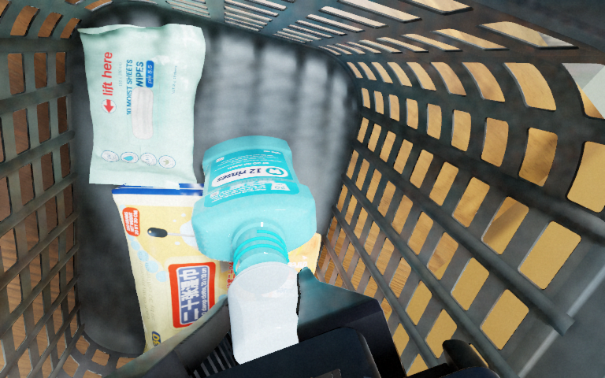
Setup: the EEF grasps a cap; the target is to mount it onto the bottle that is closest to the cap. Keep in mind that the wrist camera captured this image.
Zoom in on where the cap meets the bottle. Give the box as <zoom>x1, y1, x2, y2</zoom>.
<zoom>210, 218, 370, 378</zoom>
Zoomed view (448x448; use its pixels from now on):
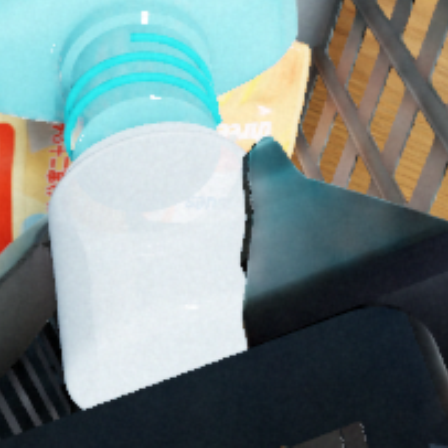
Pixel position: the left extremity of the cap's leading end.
(61, 199)
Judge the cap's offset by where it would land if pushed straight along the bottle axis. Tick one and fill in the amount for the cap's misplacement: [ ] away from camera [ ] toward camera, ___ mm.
Toward camera, 3 mm
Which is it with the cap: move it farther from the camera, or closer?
Move it farther from the camera, 3 mm.
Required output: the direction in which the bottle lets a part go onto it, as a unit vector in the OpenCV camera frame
[-0.19, -0.44, 0.88]
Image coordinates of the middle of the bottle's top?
(148, 160)
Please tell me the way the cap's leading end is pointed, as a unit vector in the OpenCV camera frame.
[-0.24, -0.62, 0.75]
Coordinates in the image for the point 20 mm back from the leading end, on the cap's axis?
(171, 292)
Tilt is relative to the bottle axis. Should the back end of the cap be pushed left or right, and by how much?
Left, 2.2°
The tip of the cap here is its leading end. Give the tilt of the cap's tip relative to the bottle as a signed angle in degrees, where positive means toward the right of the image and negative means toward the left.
-2.2°
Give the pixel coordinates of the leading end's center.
(152, 181)
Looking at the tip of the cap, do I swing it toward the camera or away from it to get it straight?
Away
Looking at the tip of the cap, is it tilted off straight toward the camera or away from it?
Toward
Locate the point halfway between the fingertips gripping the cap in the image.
(164, 214)
